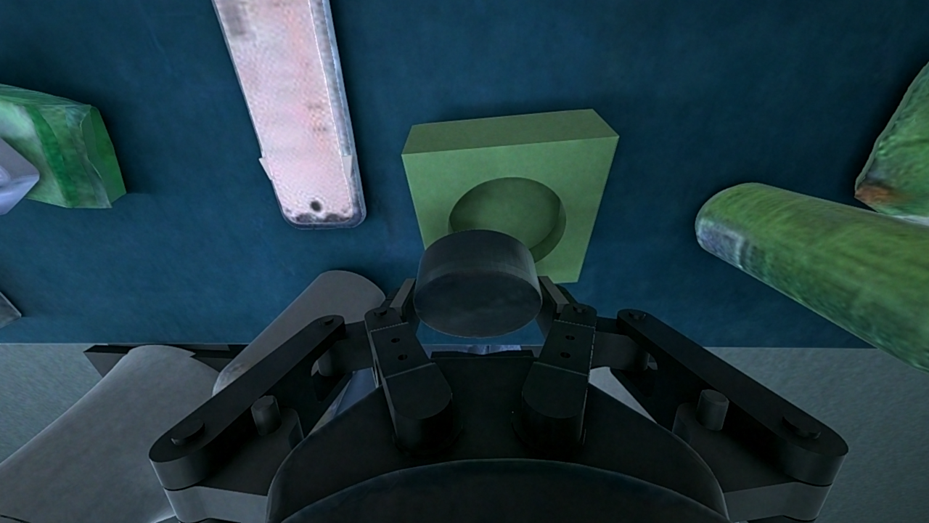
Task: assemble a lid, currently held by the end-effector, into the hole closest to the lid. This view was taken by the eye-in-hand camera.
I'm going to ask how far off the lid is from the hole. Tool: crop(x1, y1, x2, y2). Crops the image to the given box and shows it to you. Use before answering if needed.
crop(300, 80, 620, 400)
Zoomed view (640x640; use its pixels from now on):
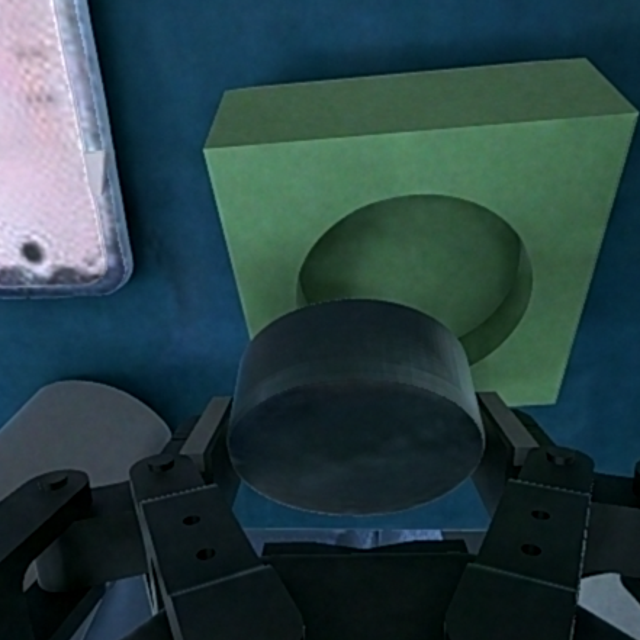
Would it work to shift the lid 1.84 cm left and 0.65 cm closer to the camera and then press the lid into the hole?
No. That move goes the wrong way. Tilt the lid's rear end 4 deg closer to the camera, pivoting on its leading end. Shift the lid 1.84 cm right and 0.65 cm closer to the camera. Then push it straight in.
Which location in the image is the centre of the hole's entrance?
(412, 300)
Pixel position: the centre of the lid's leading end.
(353, 381)
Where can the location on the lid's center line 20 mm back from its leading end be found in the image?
(355, 445)
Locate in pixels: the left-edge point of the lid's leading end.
(242, 391)
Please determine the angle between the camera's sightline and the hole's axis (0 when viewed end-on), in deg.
39 deg
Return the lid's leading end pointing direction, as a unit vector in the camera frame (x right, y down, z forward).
[0.00, -0.75, 0.66]
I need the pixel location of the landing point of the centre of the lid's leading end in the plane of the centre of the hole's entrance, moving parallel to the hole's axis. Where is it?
(351, 324)
